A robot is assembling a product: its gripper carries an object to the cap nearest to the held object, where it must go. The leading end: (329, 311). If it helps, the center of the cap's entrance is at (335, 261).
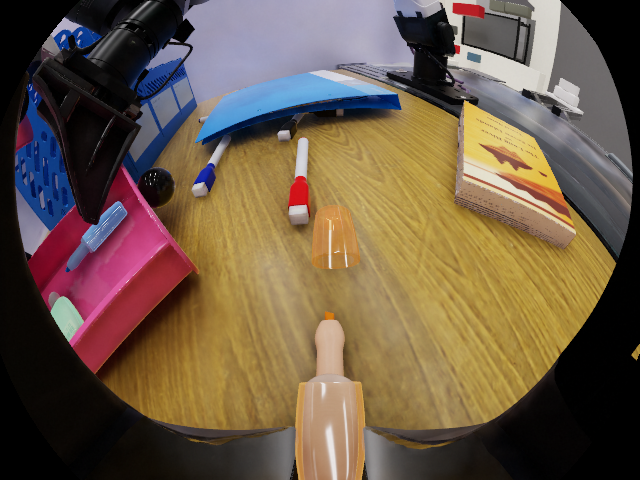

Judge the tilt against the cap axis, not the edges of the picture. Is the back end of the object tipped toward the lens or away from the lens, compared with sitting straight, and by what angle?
Toward the lens, 2°
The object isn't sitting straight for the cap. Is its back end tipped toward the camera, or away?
Toward
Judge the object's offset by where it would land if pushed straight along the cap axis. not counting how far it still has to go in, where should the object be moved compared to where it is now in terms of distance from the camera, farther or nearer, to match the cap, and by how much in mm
nearer, 2 mm
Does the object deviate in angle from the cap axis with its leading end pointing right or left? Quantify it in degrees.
Right, 1 degree
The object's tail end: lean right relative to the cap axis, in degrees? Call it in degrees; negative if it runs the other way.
-1
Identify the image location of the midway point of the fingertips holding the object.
(329, 421)
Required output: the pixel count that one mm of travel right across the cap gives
2.0
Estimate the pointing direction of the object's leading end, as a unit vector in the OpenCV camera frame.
[0.01, -0.76, 0.66]
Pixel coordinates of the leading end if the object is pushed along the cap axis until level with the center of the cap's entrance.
(327, 264)
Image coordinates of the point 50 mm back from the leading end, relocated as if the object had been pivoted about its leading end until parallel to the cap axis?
(332, 421)
